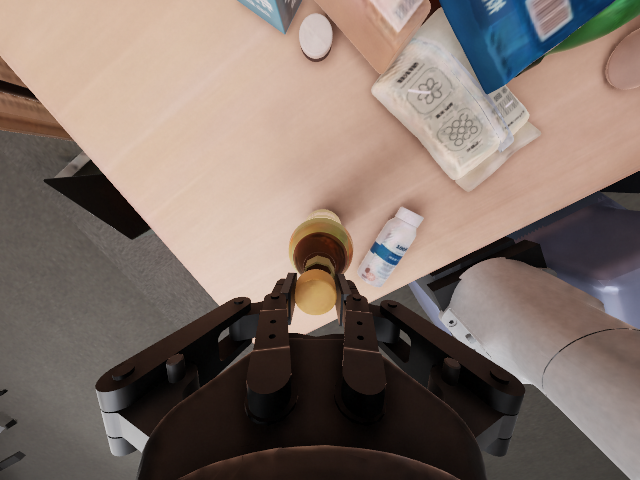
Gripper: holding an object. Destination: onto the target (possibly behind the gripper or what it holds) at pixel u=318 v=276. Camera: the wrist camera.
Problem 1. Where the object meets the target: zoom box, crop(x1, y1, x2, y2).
crop(270, 230, 370, 330)
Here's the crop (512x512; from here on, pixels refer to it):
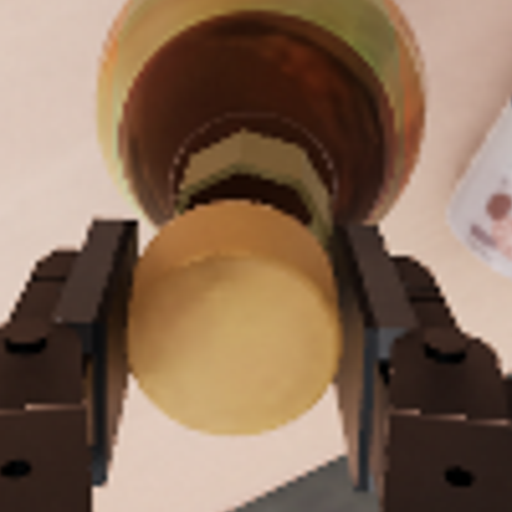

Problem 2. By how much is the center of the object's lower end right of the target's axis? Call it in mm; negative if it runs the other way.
-1.4

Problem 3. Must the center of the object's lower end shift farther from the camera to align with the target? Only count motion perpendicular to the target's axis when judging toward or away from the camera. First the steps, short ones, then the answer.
Leading end at [233, 289], target at [248, 238]
Gap along the axis ≈ 2.3 mm
Pushed straight on, it lands at [234, 281]
Its miss has a component of 44.2 px farther from the camera
Scale that way ≈ 5.77 px/mm
Offset = 44.2 / 5.77 = 7.7 mm
Answer: no
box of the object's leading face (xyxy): [132, 197, 333, 375]
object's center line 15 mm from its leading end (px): [233, 345]
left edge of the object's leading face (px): [132, 280]
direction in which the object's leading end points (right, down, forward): [-0.02, -0.30, 0.95]
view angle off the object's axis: 31°
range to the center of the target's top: 15.6 cm
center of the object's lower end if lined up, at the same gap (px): [247, 245]
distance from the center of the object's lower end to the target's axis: 7.8 mm
